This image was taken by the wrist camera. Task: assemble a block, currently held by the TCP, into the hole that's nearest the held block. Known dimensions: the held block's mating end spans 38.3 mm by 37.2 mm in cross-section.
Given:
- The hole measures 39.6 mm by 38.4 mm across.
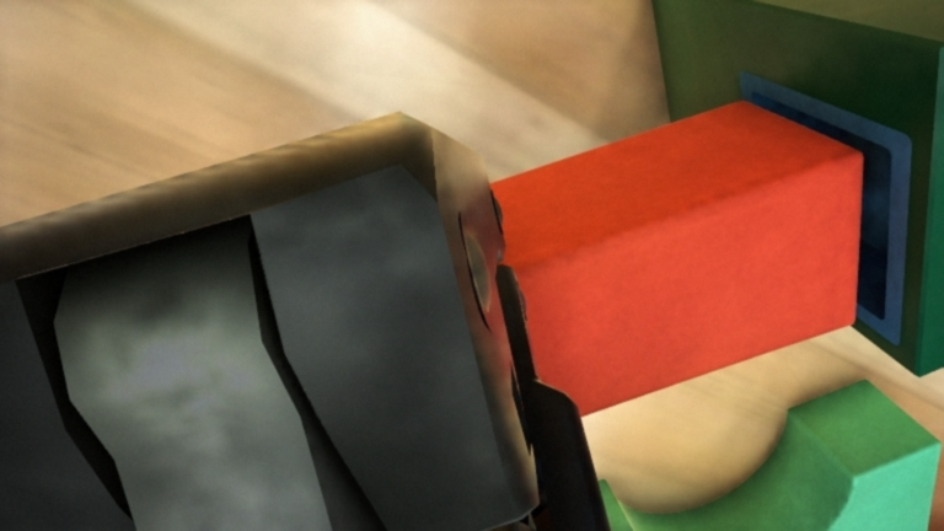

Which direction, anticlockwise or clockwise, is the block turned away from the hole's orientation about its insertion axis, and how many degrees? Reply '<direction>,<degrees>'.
anticlockwise,2
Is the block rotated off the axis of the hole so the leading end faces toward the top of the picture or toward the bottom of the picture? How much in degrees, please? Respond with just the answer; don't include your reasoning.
down, 4°
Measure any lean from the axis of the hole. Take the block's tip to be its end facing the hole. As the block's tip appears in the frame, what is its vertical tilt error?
Tip tilted down
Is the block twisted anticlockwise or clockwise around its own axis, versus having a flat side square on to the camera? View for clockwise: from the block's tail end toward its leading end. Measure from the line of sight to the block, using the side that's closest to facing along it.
clockwise
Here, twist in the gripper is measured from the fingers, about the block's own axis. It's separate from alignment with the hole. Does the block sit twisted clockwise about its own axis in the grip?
no
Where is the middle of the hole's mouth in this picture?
(814,201)
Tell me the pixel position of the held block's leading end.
(799,205)
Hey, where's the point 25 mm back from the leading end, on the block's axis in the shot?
(685,242)
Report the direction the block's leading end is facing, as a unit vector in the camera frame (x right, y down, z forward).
[0.95, -0.31, 0.03]
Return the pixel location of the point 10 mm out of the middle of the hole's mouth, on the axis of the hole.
(770,219)
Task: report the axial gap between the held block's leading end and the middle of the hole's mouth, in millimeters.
3.3 mm
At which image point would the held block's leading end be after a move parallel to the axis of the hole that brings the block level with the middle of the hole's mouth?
(813,199)
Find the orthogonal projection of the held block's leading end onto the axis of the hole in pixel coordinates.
(800,206)
